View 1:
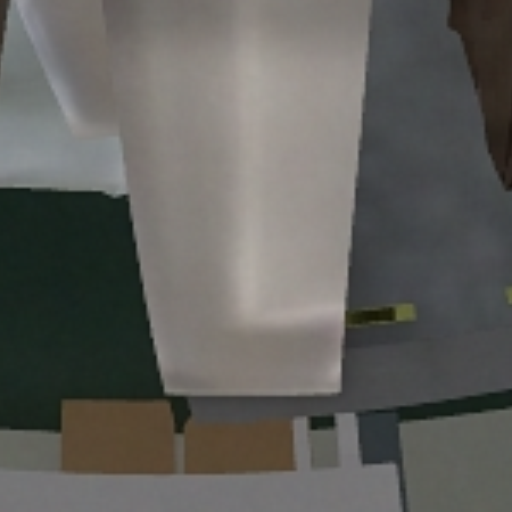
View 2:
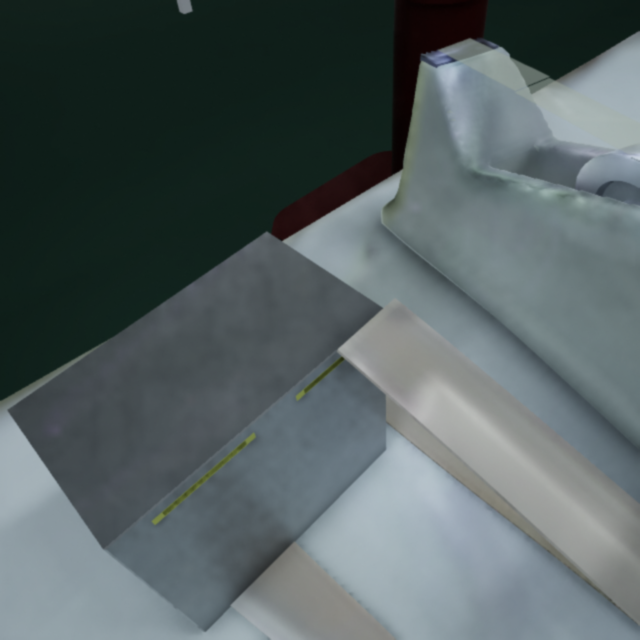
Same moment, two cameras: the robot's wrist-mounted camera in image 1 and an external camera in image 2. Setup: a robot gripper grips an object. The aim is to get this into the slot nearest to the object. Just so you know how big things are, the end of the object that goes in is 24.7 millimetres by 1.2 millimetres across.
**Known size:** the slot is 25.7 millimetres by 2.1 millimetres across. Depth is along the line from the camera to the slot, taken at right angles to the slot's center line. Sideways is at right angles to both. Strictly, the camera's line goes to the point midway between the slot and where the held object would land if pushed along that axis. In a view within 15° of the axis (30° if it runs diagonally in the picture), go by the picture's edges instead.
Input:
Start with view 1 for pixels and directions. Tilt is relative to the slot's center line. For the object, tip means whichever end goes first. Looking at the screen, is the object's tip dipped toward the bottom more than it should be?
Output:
Yes
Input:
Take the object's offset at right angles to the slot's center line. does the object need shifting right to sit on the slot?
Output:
yes
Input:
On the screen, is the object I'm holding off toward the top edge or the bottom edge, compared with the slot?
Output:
bottom
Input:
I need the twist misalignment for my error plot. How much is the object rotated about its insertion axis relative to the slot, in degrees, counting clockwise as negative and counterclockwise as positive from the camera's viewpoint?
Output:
-6°
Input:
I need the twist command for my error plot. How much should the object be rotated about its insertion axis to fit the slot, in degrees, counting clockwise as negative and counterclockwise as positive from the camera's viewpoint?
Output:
6°
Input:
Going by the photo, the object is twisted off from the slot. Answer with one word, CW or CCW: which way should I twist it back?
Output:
CCW
